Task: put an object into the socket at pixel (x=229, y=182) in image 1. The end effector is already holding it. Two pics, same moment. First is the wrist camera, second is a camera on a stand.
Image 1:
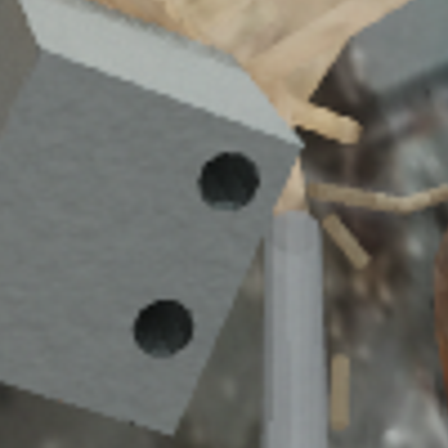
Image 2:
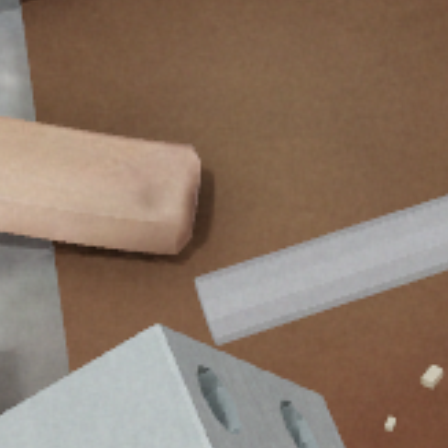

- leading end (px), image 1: (293, 232)
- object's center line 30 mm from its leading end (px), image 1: (294, 385)
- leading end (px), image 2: (204, 312)
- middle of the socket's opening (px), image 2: (219, 400)
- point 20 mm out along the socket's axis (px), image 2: (389, 302)
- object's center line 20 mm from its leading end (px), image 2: (391, 250)
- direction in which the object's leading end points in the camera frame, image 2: [-0.95, 0.31, -0.02]
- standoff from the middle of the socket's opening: 1.3 mm
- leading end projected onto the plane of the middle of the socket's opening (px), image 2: (194, 318)
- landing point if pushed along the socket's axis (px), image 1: (290, 228)
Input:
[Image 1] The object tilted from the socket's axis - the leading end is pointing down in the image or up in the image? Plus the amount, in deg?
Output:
up, 15°
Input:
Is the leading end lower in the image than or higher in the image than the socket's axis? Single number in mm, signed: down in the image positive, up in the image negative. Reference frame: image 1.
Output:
+6.9
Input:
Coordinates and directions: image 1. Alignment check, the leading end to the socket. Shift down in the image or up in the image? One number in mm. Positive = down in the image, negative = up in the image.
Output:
-6.9
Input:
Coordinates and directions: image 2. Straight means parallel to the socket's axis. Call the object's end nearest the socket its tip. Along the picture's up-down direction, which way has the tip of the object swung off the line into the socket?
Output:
Upward
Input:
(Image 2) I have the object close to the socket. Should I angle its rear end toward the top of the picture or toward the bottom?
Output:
Top
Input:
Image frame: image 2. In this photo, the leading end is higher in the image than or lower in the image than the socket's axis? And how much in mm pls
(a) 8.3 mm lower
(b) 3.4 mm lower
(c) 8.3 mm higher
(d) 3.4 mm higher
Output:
c
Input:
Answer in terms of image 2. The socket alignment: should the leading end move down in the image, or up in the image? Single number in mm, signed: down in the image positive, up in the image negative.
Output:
+8.3
